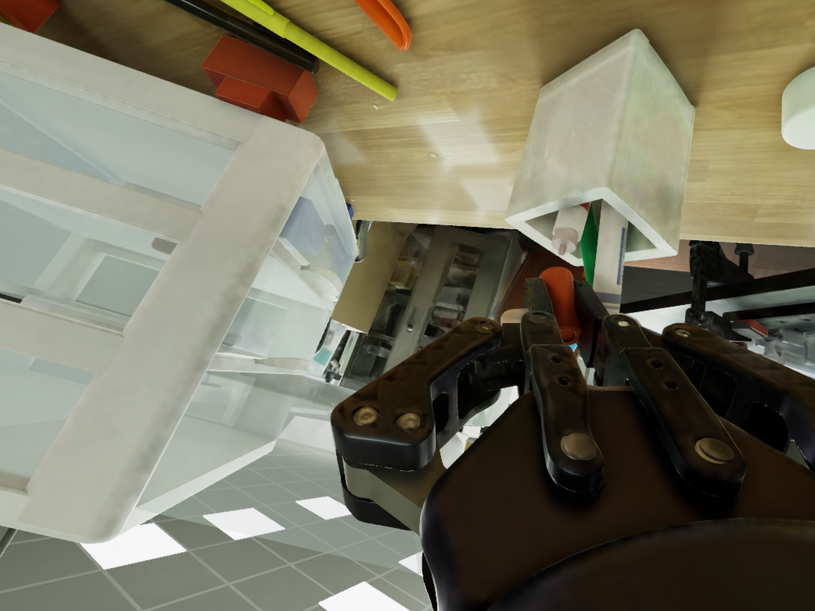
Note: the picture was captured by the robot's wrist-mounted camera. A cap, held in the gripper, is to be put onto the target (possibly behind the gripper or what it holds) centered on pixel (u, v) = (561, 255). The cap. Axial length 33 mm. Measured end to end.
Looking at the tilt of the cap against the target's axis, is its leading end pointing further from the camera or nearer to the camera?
further

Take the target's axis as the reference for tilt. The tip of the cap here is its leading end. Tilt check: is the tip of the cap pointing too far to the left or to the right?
left
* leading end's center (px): [555, 278]
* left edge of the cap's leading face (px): [538, 278]
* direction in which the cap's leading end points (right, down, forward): [0.02, -0.68, 0.73]
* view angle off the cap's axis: 45.5°
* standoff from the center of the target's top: 12 mm
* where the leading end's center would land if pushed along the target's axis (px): [561, 255]
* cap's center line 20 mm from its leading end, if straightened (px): [546, 319]
